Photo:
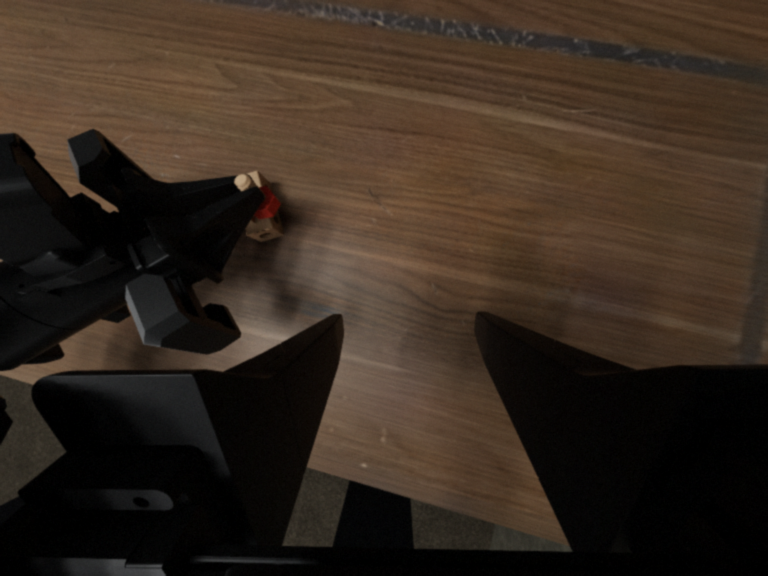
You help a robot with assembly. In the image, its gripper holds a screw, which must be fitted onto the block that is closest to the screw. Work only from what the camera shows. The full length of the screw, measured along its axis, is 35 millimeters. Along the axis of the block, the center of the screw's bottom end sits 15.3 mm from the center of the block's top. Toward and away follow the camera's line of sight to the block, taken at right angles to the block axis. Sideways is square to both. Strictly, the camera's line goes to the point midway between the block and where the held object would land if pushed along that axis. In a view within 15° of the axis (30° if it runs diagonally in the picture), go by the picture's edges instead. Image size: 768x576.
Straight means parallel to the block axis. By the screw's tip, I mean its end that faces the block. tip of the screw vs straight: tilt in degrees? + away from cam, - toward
-11°
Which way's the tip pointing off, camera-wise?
Toward the camera.
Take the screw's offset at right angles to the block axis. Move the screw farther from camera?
Yes
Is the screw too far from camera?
No
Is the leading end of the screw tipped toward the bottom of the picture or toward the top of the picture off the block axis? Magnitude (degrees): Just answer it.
down, 9°
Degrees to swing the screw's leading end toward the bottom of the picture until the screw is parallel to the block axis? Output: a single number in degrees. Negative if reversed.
-9
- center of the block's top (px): [251, 202]
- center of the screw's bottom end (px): [266, 207]
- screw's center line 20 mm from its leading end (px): [253, 192]
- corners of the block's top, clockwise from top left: [231, 177], [257, 169], [272, 228], [246, 236]
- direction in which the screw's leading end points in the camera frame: [0.11, 0.29, 0.95]
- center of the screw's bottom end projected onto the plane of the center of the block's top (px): [274, 212]
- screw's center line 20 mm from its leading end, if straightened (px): [254, 197]
